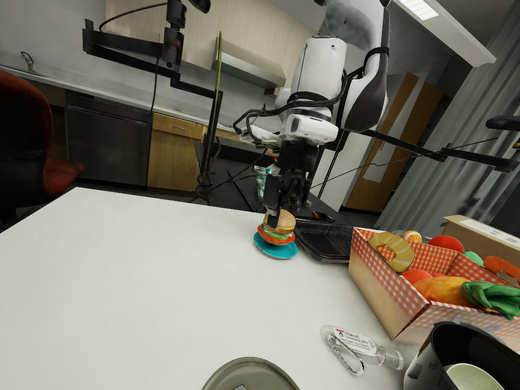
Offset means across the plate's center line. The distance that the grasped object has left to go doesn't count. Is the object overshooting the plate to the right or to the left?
left
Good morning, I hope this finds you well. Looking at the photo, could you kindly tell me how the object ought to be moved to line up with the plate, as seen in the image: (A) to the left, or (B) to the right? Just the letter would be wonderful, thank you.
B
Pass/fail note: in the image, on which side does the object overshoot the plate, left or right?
Left
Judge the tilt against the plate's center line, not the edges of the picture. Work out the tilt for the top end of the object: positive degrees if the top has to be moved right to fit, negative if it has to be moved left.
+4°
